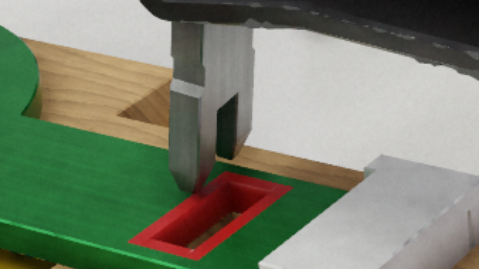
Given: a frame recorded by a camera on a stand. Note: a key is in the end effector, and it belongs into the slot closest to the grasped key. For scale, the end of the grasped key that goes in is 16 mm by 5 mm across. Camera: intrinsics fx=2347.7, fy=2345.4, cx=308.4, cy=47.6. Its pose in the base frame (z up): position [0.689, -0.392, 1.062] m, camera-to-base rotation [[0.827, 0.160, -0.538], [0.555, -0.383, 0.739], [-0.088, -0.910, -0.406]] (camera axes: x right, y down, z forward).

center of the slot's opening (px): (211, 214)
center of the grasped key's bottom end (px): (209, 172)
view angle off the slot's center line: 62°
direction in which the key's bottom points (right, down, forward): [-0.05, 0.88, 0.48]
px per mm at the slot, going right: 7.2
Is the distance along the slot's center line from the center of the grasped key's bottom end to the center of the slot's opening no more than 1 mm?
yes
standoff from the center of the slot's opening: 0.6 mm
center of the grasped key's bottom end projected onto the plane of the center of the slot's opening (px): (210, 176)
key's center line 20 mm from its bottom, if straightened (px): (194, 44)
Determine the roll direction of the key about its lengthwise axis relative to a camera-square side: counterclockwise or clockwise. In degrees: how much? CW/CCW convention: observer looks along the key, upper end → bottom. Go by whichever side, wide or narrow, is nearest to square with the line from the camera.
clockwise, 28°
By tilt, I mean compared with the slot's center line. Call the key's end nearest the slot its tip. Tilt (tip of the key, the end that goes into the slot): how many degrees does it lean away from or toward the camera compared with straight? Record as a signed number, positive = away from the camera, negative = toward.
5°
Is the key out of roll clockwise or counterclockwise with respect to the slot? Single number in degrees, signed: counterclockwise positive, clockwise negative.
7
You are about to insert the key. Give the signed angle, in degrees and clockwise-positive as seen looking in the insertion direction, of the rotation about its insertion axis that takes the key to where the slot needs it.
+7°
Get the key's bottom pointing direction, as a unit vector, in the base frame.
[-0.16, -0.01, -0.99]
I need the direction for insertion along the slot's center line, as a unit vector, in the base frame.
[0.00, 0.00, -1.00]
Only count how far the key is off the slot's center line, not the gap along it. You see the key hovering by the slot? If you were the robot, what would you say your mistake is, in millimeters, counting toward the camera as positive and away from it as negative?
-11.7 mm
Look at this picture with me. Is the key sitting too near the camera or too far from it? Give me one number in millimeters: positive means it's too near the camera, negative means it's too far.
-11.7 mm
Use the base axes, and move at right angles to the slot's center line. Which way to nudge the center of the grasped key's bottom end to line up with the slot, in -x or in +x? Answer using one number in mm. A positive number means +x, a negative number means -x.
7.1
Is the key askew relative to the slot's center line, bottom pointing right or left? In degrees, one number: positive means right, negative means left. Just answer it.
-7
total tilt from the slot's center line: 9°
